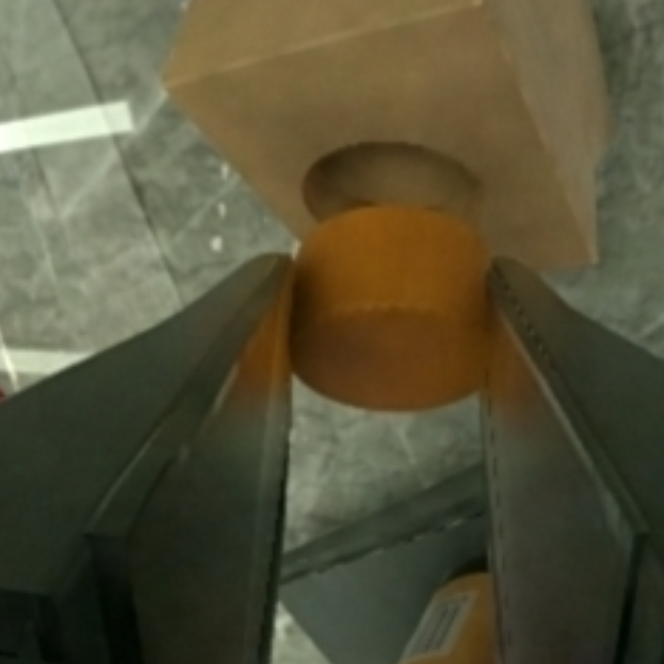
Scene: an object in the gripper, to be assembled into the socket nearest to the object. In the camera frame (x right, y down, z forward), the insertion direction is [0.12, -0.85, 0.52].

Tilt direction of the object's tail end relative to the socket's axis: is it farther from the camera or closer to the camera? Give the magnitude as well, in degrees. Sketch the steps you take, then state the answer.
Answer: If it were straight, the object would be seen about 59° from end-on
It's seen about 54° from end-on
Its tail end leans 59 - 54 = 5° closer to the camera, so its leading end points farther from the camera
Final answer: Closer, 5°
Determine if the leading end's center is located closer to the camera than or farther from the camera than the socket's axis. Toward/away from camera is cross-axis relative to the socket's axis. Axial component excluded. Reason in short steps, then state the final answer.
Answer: Leading end at x=395, y=271, socket at x=394, y=201
Gap along the axis ≈ 16.2 mm
Pushed straight in, it lands at x=405, y=179
Its miss has a component of 23.7 px closer to the camera
Scale that way ≈ 3.88 px/mm
Offset = 23.7 / 3.88 = 6.1 mm
Final answer: Closer
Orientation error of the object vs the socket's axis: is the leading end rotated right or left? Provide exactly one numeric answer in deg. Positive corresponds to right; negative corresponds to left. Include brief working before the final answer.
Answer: Leading end at x=395, y=271
10 mm back along its center line: x=393, y=332
If it were straight, that would be at x=387, y=335
The difference has a component of 5.5 px right
At about 7.52 px/mm, that's 5.5 / 7.52 = 0.7 mm
Its tail end leans asin(0.7 / 10) = 4° that way, so its leading end points left
Final answer: -4
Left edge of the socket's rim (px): x=301, y=191
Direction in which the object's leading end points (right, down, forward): [0.05, -0.80, 0.60]
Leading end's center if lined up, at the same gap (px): x=383, y=292
